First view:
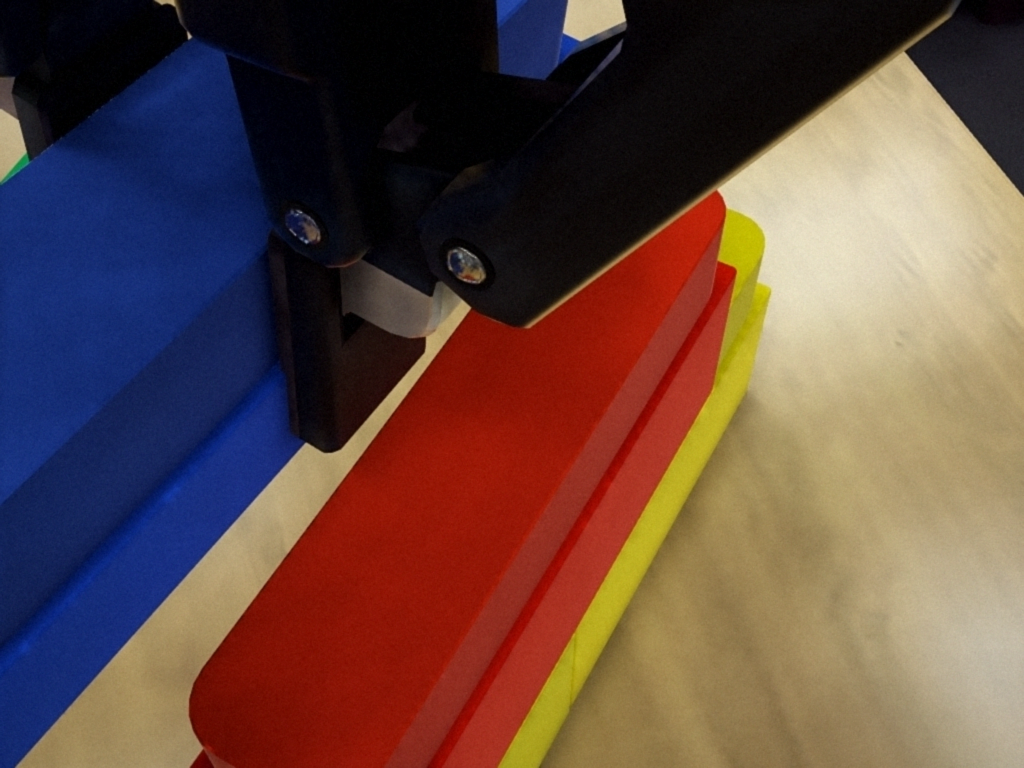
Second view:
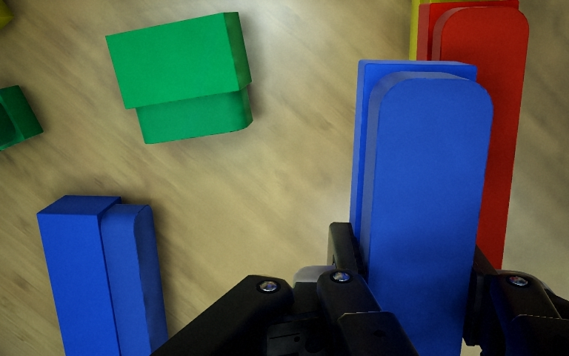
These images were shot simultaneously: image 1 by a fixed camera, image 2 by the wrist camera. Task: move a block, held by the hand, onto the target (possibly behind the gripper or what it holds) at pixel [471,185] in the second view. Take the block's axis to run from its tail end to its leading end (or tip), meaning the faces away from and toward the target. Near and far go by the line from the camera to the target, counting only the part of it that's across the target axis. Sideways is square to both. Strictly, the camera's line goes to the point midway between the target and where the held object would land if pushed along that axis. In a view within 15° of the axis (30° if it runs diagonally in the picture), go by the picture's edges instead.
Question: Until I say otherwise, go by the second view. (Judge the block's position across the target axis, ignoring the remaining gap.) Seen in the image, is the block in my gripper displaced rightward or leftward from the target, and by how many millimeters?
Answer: Leftward, 32.8 mm

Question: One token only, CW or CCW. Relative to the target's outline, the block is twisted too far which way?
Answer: CW

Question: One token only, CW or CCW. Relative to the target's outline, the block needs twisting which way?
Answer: CCW

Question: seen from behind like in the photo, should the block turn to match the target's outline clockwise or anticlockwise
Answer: anticlockwise

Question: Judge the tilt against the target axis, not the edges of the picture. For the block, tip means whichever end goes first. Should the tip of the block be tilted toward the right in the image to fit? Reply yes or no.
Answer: yes

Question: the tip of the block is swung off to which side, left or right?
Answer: left

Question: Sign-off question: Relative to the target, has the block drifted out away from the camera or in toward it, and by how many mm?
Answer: Out away from the camera, 5.8 mm

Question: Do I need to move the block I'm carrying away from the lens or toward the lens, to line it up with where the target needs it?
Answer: I need to move it toward the lens.

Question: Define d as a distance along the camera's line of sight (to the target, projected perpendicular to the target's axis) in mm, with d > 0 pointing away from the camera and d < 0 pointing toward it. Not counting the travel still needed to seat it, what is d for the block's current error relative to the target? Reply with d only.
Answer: 5.8
